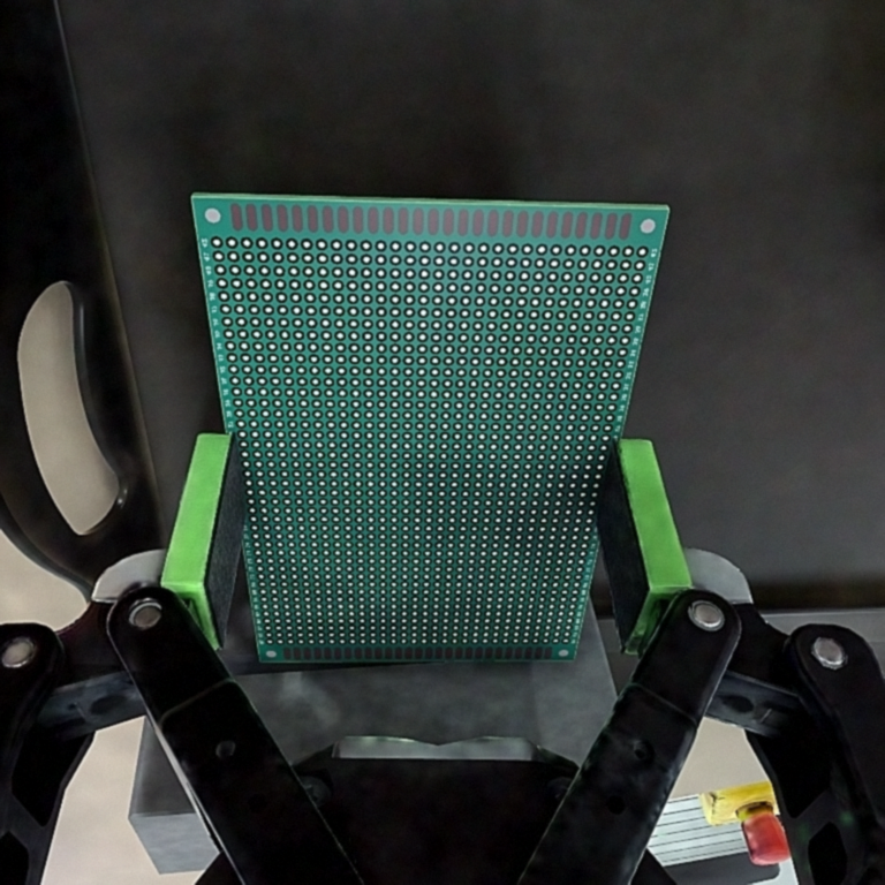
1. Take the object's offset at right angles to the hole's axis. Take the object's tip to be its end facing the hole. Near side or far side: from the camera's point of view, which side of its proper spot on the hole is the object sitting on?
Near side
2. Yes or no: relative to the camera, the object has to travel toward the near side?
No
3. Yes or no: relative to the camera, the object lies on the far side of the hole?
No
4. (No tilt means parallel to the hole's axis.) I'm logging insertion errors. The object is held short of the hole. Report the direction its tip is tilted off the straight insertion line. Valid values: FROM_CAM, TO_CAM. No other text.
TO_CAM
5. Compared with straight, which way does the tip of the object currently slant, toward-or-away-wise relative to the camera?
Toward the camera
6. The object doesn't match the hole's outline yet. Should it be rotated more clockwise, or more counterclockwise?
It should be rotated more counterclockwise.
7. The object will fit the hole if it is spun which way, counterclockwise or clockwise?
counterclockwise
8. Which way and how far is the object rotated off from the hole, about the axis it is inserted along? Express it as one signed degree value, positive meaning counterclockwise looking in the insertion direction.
-4°
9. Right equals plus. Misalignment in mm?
9 mm
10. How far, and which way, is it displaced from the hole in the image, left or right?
9 mm right
